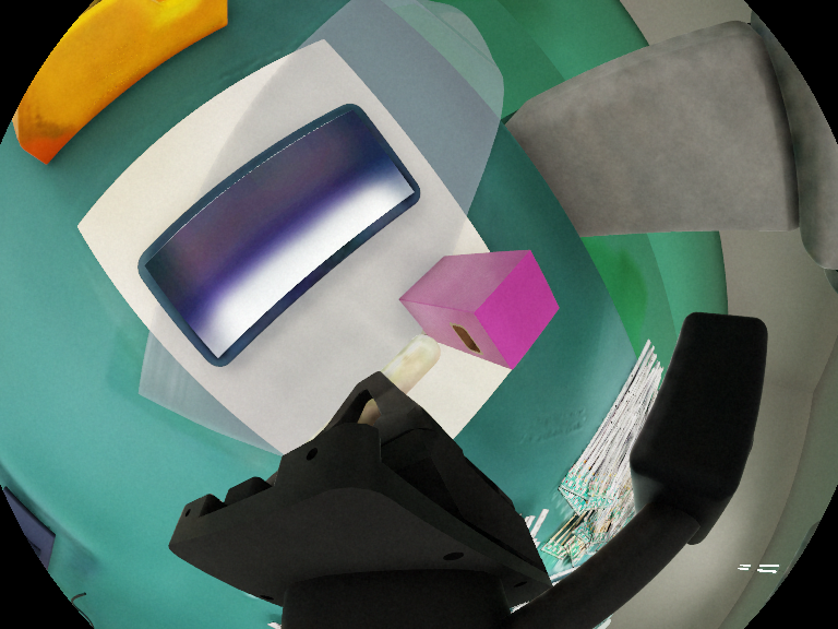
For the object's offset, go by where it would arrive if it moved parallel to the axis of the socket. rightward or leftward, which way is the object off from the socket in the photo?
leftward

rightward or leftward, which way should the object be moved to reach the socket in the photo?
rightward

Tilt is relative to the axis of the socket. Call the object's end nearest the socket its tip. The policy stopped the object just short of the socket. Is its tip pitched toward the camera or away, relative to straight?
Its tip is pitched away from the camera.

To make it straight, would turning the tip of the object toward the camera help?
Yes

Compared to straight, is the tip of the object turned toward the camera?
No
